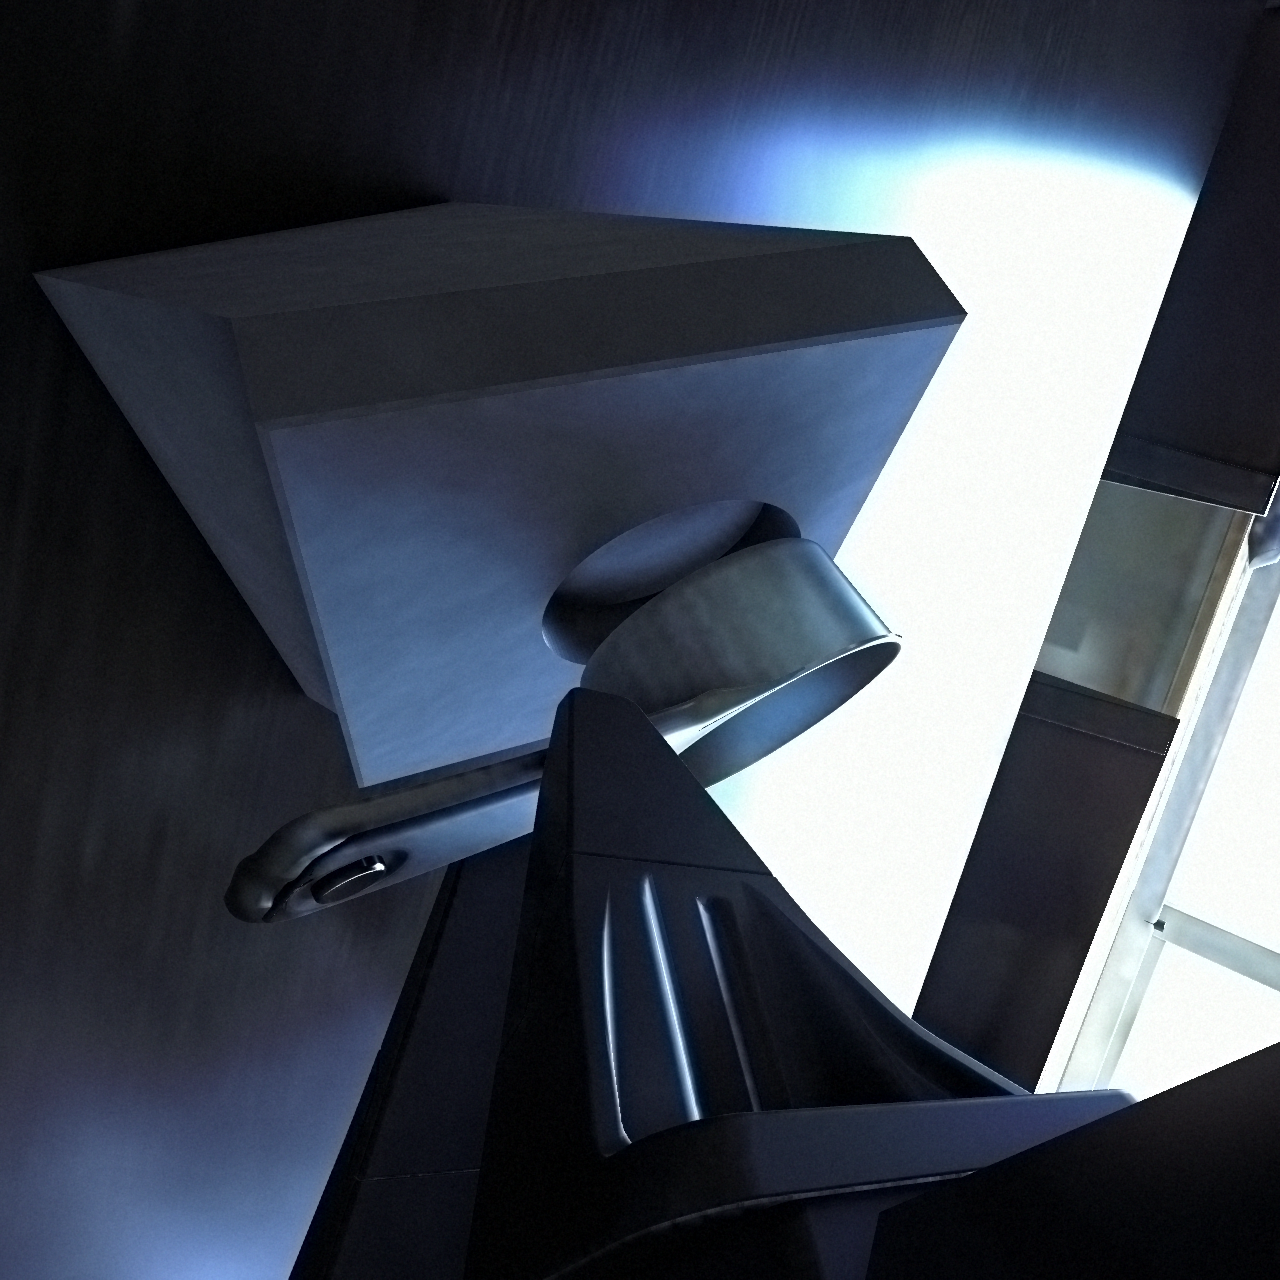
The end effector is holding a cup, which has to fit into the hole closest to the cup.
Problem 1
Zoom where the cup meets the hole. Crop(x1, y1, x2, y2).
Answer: crop(320, 280, 870, 830)
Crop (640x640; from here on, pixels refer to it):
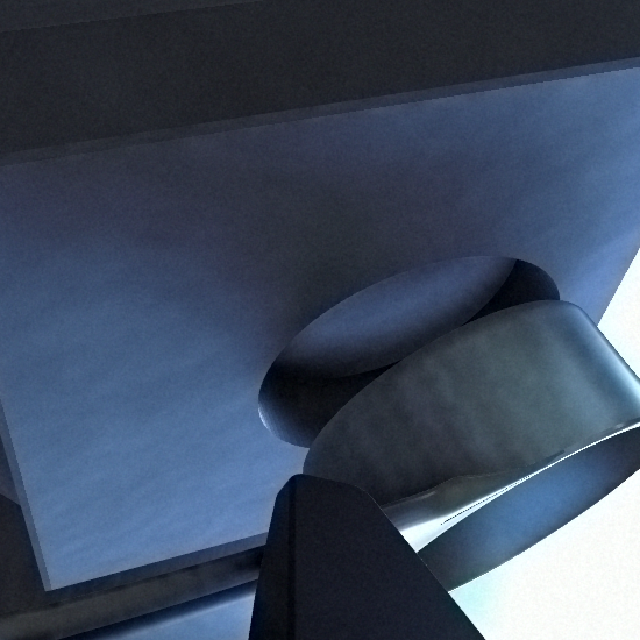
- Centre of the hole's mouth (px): (412, 362)
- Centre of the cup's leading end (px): (441, 395)
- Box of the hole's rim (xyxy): [258, 256, 560, 449]
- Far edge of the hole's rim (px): (440, 423)
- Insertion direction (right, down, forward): [-0.34, -0.83, 0.44]
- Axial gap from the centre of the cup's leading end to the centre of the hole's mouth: 12.1 mm
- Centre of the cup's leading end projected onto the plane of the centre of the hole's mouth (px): (415, 338)
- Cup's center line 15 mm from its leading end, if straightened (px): (475, 471)
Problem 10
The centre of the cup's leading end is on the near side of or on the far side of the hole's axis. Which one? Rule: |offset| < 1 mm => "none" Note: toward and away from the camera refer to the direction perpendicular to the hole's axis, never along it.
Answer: Near side
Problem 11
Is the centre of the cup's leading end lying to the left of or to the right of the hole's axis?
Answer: Right
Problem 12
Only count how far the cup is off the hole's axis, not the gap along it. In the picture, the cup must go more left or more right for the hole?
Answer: More left
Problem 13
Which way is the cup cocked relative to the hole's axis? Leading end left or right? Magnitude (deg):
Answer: 7.0° left
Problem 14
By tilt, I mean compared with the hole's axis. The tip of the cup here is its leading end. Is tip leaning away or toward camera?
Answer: toward
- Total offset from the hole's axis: 7.9 mm
